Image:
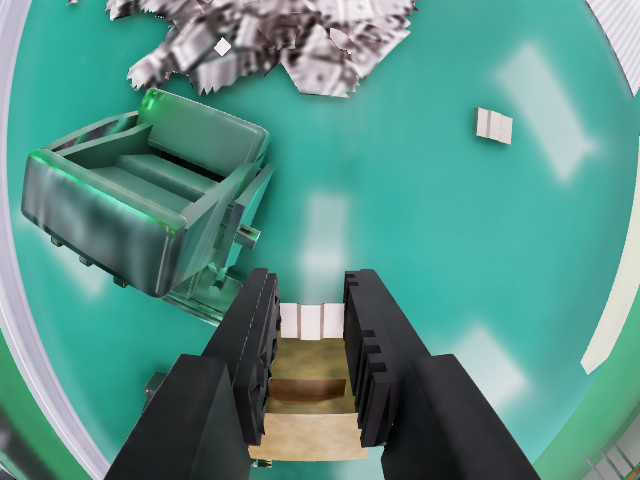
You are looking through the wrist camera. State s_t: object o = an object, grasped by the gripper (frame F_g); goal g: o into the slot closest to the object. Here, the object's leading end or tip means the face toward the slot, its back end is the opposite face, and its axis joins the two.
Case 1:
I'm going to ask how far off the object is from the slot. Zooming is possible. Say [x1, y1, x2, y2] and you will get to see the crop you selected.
[240, 290, 410, 460]
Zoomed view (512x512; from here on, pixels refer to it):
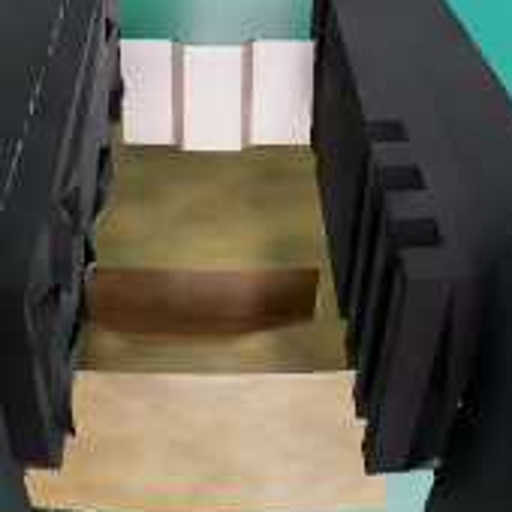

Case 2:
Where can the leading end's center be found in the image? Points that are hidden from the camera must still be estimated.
(220, 140)

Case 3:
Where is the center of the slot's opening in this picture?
(189, 304)

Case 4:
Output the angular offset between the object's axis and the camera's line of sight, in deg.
54

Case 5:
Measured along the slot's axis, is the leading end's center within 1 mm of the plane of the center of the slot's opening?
no

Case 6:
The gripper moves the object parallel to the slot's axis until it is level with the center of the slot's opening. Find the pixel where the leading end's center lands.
(219, 245)

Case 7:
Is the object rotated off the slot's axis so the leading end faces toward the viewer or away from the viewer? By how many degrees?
0°

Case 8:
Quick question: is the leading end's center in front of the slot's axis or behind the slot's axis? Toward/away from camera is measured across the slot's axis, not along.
behind

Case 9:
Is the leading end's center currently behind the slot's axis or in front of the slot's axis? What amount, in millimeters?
7.7 mm behind
